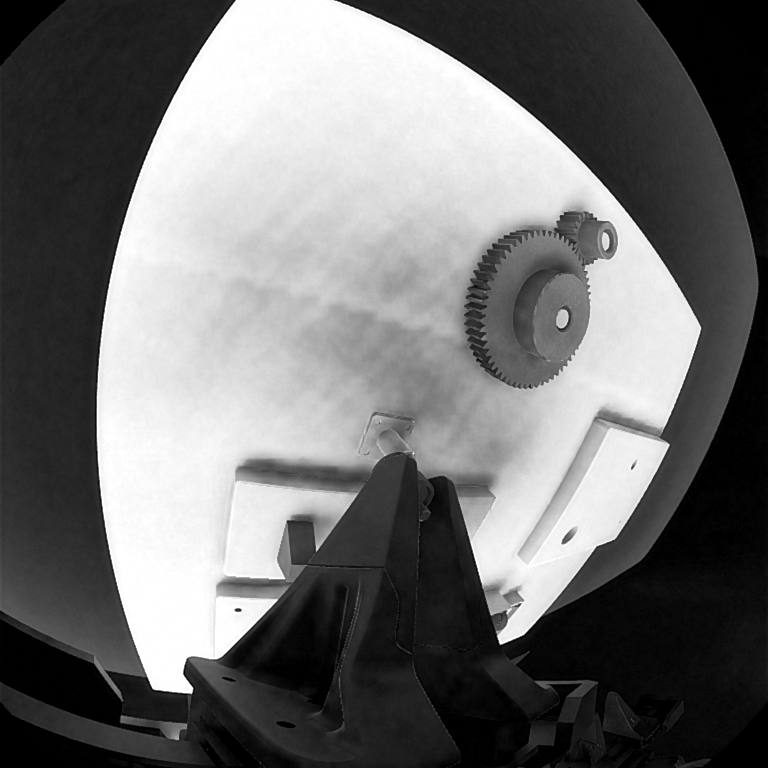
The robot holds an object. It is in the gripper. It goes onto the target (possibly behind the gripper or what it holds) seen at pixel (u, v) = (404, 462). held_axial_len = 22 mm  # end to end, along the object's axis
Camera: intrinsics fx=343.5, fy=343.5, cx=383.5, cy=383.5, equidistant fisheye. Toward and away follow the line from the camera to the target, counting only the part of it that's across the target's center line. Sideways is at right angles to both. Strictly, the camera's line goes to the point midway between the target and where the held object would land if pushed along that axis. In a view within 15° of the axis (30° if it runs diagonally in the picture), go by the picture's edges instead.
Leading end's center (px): (392, 471)
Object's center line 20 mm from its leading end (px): (421, 511)
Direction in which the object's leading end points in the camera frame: [-0.36, -0.35, 0.86]
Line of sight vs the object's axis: 43 degrees
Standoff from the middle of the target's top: 3.1 mm
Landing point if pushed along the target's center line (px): (389, 465)
